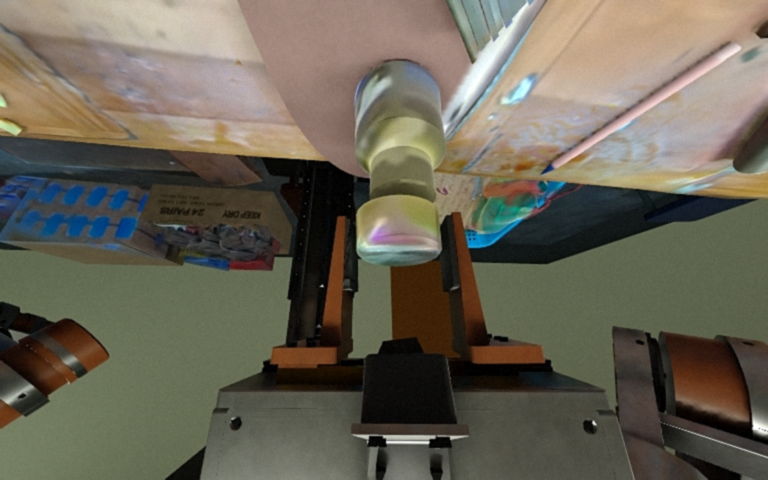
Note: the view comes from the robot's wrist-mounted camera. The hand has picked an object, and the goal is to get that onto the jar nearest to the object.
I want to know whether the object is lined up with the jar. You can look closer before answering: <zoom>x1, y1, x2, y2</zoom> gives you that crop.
<zoom>330, 160, 490, 320</zoom>
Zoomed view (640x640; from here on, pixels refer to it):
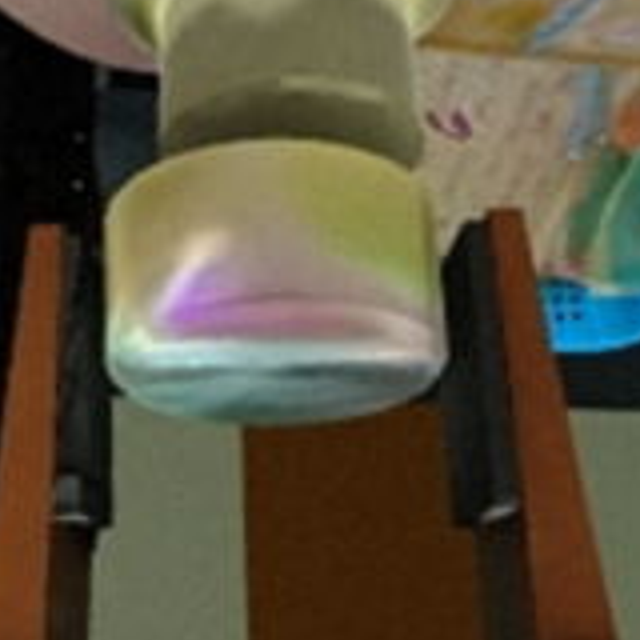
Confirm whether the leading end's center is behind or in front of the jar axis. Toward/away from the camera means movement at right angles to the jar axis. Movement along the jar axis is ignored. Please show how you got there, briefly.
Leading end at (269, 232), jar at (291, 156)
Gap along the axis ≈ 10.5 mm
Pushed straight on, it lands at (266, 168)
Its miss has a component of 11.2 px away from the viewer
Scale that way ≈ 3.58 px/mm
Offset = 11.2 / 3.58 = 3.1 mm
Final answer: behind
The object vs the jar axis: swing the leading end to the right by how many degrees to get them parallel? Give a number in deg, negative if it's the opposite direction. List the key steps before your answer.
Leading end at (269, 232)
20 mm back along its center line: (274, 363)
If it were straight, that would be at (274, 363)
The difference has a component of 0.6 px to the left
At about 7.35 px/mm, that's 0.6 / 7.35 = 0.1 mm
Its tail end leans asin(0.1 / 20) = 0° that way
Final answer: 0
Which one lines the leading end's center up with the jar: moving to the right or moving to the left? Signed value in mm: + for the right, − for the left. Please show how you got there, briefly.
Leading end at (269, 232), jar at (291, 156)
Gap along the axis ≈ 10.5 mm
Pushed straight on, it lands at (266, 168)
Its miss has a component of 26.0 px to the left
Scale that way ≈ 6.83 px/mm
Offset = 26.0 / 6.83 = 3.8 mm
Final answer: 3.8
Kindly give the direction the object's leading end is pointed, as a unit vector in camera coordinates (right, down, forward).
[-0.01, -0.93, 0.37]
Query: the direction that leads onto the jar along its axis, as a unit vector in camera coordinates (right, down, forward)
[-0.02, -0.93, 0.37]
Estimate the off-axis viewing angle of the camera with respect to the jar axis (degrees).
58
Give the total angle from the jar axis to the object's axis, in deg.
0
